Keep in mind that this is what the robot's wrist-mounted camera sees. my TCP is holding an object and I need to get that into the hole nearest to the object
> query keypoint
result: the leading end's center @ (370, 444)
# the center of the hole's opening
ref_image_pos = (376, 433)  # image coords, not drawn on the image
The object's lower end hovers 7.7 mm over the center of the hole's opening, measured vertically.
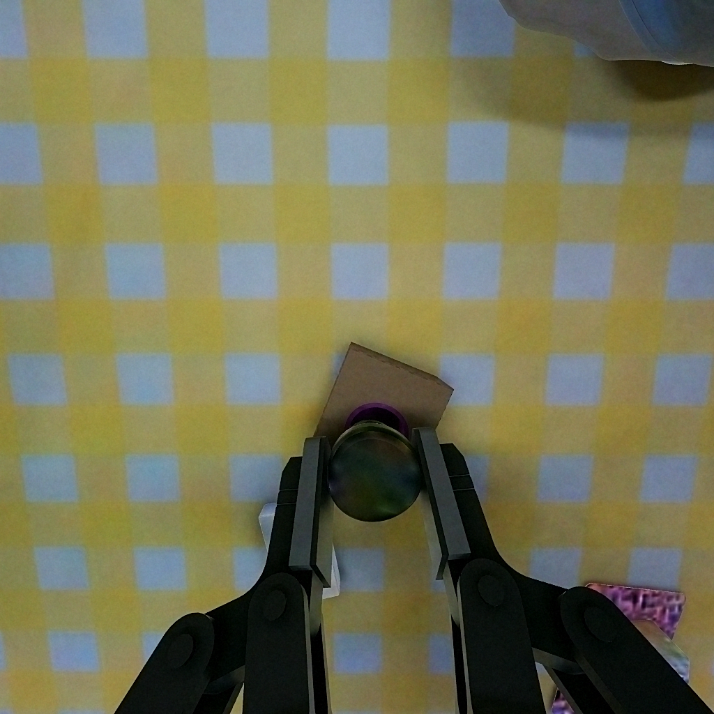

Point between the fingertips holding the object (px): (372, 463)
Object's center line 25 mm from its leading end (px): (372, 472)
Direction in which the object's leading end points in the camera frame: [0.03, -0.06, 1.00]
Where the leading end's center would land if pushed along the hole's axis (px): (370, 436)

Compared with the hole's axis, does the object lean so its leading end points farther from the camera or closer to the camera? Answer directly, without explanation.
Farther

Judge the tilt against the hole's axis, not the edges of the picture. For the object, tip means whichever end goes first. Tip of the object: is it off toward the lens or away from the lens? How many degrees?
Away from the lens, 4°

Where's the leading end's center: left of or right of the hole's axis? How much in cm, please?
Left, 0.3 cm

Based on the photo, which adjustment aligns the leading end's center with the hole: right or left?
Right

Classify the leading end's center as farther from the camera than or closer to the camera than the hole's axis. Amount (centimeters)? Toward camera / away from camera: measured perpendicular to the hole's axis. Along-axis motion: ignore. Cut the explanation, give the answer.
Farther, 0.1 cm

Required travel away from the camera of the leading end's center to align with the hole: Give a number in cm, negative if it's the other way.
-0.1
